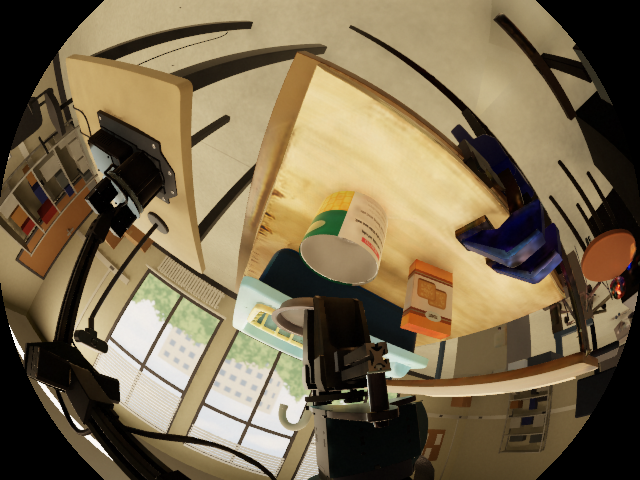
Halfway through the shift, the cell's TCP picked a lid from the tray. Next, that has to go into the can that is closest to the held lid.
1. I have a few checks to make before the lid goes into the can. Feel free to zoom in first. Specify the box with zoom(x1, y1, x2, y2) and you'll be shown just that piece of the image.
zoom(260, 190, 430, 360)
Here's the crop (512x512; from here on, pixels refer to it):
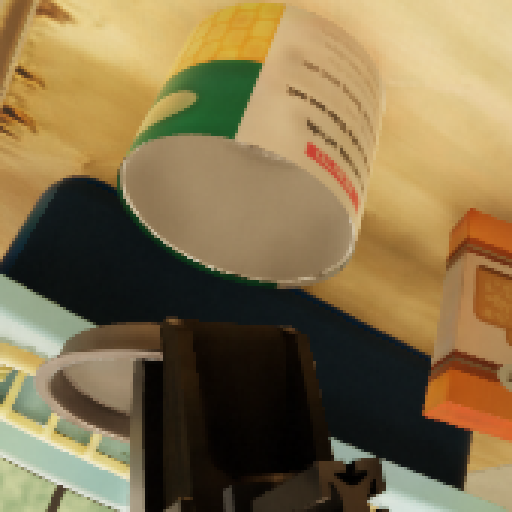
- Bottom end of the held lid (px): (179, 379)
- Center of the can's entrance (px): (235, 215)
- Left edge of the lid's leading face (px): (60, 355)
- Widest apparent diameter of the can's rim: 238 px
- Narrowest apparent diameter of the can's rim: 132 px
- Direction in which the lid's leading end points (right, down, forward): [0.14, -0.73, 0.67]
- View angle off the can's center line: 57°
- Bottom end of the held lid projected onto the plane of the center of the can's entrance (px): (236, 227)
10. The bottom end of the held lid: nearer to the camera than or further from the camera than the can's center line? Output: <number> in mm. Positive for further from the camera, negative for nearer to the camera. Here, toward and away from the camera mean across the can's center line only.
5
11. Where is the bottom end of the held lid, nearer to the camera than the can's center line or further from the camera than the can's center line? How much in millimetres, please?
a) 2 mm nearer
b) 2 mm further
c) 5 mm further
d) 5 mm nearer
c
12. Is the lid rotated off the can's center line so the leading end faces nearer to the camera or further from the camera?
Further
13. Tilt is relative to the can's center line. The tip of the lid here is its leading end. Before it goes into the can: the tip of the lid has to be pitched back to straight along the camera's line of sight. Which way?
Toward the lens
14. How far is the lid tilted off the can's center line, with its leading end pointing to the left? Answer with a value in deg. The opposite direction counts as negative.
11
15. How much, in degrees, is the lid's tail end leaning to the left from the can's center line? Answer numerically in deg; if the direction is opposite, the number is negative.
-11
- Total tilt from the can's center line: 12°
